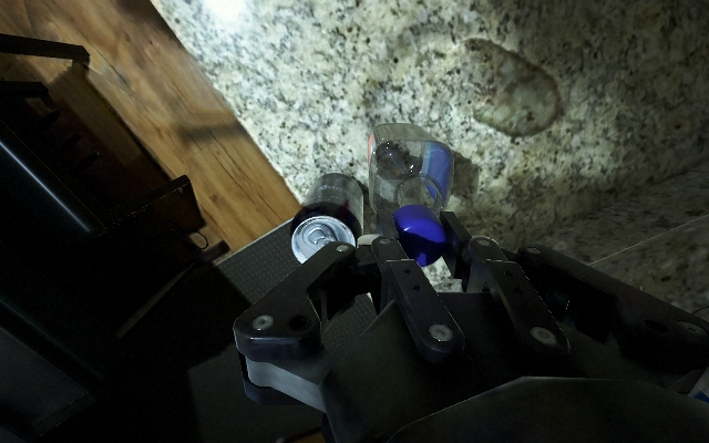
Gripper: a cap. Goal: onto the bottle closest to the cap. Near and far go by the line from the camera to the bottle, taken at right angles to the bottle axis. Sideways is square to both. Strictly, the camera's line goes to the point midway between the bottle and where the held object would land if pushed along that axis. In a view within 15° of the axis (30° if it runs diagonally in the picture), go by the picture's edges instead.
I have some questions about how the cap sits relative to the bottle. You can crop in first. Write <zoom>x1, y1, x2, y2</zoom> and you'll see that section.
<zoom>350, 160, 470, 280</zoom>
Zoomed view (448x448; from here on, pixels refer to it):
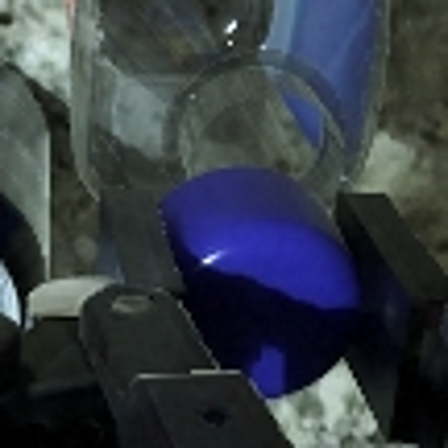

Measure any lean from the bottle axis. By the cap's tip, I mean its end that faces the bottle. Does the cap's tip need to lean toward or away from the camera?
It needs to lean away from the camera.

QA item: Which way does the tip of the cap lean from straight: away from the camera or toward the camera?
The tip leans 5° toward the camera.

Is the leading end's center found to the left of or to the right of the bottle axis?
Left

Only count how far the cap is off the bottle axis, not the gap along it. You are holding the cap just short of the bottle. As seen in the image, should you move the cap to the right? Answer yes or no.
Yes

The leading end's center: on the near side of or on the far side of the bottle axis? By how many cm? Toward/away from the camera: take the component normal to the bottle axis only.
0.6 cm to the far side

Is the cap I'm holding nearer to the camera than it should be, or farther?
It's farther than it should be.
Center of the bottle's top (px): (267, 167)
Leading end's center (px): (233, 255)
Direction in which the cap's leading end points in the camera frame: [-0.02, -0.48, 0.88]
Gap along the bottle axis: 1.3 cm
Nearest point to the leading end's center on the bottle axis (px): (282, 198)
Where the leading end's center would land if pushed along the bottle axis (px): (222, 221)
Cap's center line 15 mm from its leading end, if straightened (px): (248, 300)
